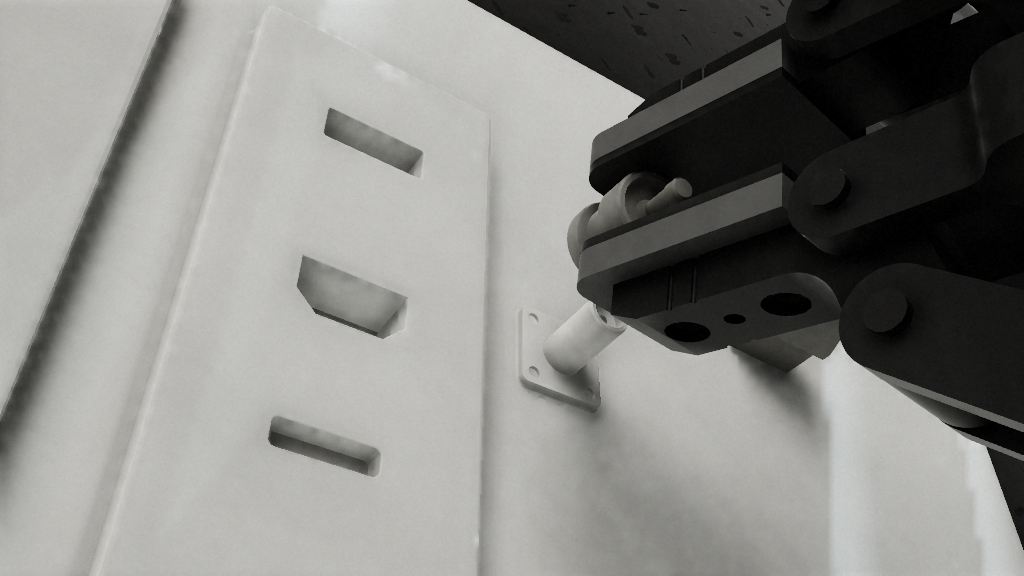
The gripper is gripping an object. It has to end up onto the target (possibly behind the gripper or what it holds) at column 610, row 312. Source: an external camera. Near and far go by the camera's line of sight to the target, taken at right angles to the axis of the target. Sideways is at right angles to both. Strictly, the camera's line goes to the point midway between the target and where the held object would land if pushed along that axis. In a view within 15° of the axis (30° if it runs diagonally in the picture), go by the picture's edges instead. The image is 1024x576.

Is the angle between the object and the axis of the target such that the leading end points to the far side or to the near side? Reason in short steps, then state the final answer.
If it were straight, the object would be seen about 56° from end-on
It's seen about 41° from end-on
Its back end leans 56 - 41 = 15° to the near side, so its leading end points to the far side
Final answer: Far side
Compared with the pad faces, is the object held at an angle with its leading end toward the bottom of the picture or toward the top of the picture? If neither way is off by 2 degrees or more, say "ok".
ok
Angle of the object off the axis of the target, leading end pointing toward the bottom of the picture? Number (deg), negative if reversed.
-4
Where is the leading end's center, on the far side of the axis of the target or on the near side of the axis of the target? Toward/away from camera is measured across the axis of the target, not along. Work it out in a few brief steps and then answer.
Leading end at (605, 250), target at (610, 312)
Gap along the axis ≈ 13.2 mm
Pushed straight on, it lands at (559, 293)
Its miss has a component of 24.8 px to the near side
Scale that way ≈ 3.44 px/mm
Offset = 24.8 / 3.44 = 7.2 mm
Final answer: Near side
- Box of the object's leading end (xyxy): [565, 209, 643, 291]
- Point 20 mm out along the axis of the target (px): (683, 248)
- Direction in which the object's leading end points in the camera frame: [-0.44, 0.38, 0.81]
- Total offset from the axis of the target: 11.1 mm
